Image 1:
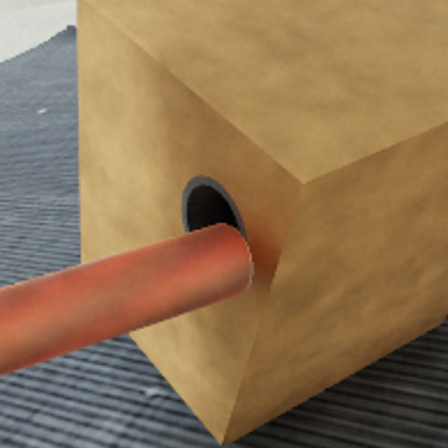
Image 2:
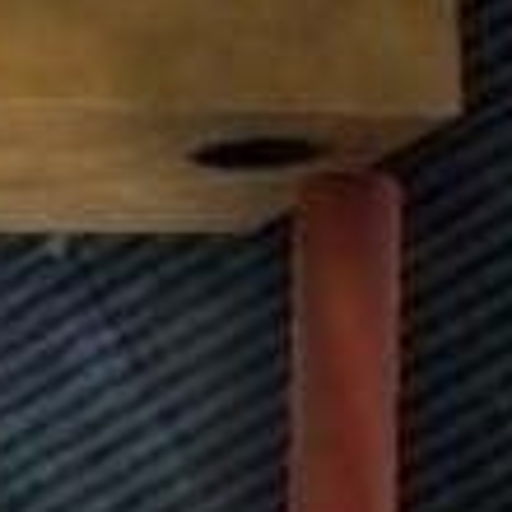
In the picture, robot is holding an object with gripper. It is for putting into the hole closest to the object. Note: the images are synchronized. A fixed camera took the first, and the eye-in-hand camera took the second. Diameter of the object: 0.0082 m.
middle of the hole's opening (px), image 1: (212, 228)
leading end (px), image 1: (231, 259)
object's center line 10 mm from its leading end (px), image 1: (154, 283)
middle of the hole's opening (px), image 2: (260, 154)
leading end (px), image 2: (347, 183)
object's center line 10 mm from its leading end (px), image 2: (345, 305)
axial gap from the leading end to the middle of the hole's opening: 2.7 mm
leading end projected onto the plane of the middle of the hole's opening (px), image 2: (345, 150)
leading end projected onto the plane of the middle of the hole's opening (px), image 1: (250, 250)

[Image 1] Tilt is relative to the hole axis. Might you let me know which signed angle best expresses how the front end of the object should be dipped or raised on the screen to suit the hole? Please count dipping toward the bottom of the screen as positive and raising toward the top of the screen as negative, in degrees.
-6.0°

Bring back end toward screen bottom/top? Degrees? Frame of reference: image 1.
Toward screen bottom, 6.0°

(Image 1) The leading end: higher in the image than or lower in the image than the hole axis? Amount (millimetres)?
4.1 mm lower

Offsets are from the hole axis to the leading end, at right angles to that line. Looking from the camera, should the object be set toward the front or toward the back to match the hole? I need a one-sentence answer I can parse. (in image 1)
It should be set toward the back.

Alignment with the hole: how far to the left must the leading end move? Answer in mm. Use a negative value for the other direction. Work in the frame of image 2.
6.9

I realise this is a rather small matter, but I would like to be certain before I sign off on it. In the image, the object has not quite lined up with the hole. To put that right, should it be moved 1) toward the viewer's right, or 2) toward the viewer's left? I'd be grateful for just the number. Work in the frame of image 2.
2
